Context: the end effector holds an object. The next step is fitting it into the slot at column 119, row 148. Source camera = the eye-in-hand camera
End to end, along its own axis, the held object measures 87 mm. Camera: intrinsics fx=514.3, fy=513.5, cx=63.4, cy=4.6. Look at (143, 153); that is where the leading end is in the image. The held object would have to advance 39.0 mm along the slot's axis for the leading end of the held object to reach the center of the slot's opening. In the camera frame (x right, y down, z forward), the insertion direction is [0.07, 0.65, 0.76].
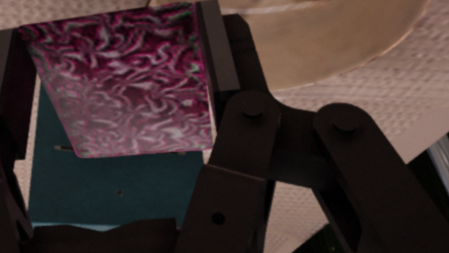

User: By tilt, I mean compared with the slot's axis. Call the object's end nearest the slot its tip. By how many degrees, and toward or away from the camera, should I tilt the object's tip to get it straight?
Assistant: 3 degrees, away from the camera.
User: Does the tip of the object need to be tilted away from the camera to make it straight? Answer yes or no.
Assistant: yes
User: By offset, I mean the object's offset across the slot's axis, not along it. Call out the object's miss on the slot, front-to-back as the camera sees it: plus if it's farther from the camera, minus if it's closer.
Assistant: -19.4 mm
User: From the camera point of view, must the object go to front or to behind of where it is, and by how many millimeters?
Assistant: To behind, 19.4 mm
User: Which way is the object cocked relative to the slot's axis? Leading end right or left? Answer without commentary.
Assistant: right
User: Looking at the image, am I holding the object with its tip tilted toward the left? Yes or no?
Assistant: No
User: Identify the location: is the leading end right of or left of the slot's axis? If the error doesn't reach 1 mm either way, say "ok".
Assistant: right
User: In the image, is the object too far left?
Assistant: No
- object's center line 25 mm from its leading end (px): (134, 122)
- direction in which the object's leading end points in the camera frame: [0.25, 0.69, 0.68]
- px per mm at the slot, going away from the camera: 1.9
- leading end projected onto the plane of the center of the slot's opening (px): (139, 189)
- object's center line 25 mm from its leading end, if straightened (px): (147, 125)
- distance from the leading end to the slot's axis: 22.5 mm
